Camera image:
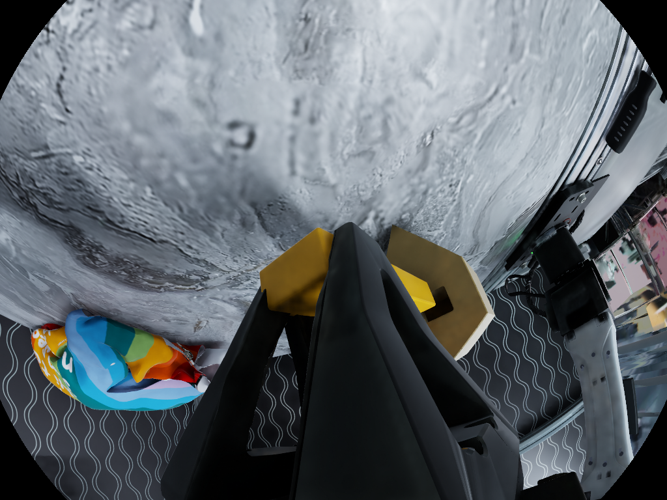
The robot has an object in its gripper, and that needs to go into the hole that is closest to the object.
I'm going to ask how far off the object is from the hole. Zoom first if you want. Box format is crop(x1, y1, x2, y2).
crop(290, 180, 510, 400)
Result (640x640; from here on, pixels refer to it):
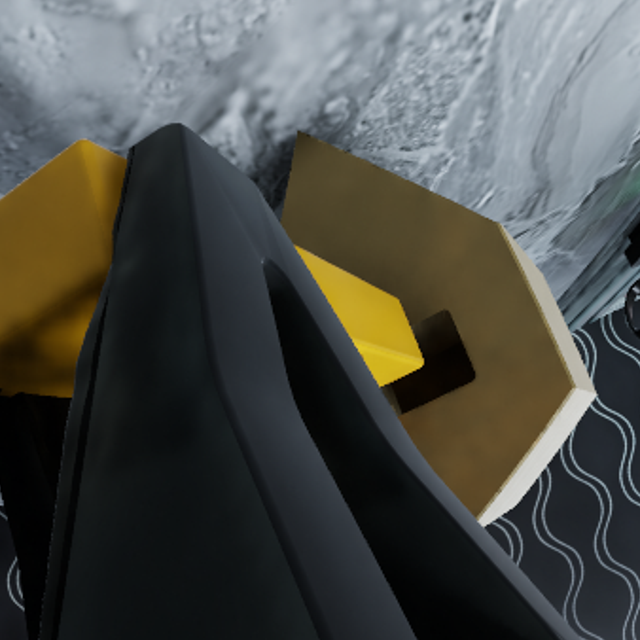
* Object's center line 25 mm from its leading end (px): (293, 348)
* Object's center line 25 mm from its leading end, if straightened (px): (291, 350)
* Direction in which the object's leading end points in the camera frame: [0.63, 0.27, 0.73]
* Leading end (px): (350, 361)
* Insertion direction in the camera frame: [0.64, 0.25, 0.72]
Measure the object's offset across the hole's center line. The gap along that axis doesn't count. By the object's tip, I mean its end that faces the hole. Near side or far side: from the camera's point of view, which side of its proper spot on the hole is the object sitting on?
Far side
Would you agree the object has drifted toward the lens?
No
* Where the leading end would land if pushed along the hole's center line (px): (372, 365)
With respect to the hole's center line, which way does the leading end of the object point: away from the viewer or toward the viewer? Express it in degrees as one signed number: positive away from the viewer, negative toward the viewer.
+0.6
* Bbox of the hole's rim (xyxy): [328, 307, 477, 436]
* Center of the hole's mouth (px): (400, 373)
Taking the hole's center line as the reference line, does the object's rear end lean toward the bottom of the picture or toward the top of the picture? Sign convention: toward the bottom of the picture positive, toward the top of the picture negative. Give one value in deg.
-1.1
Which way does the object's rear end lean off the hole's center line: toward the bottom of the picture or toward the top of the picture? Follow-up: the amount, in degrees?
1.1° up
